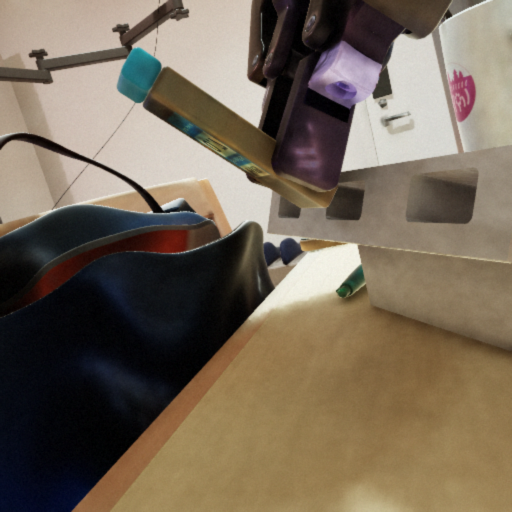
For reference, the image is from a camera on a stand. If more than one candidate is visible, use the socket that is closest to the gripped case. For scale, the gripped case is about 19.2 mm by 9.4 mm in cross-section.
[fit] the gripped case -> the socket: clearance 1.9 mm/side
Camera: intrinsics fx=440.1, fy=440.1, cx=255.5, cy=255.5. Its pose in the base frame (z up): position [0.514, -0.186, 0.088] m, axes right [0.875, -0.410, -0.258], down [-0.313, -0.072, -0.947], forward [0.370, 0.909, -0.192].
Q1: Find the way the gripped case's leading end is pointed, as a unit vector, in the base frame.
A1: [0.70, -0.03, -0.71]
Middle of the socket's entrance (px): (344, 201)
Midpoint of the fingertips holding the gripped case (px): (283, 183)
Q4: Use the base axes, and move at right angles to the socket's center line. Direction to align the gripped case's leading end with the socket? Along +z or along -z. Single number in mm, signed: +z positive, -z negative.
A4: 0
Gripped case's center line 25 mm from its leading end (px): (262, 159)
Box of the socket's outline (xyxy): [325, 179, 366, 220]
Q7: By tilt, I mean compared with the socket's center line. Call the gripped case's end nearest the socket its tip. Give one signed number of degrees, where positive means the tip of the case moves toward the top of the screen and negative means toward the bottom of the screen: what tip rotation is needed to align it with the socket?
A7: 22
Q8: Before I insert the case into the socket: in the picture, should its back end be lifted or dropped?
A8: Dropped
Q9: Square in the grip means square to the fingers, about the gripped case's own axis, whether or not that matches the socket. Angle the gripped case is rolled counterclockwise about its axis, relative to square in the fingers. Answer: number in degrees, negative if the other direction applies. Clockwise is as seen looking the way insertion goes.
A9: -1
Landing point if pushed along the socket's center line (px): (339, 200)
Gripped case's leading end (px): (320, 197)
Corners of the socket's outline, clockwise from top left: (329, 184), (366, 179), (360, 220), (325, 219)
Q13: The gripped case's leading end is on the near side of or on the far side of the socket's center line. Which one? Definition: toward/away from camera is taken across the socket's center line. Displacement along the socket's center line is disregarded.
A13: Far side
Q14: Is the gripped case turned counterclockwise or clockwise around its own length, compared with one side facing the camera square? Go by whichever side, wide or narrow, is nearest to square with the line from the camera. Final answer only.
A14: Counterclockwise
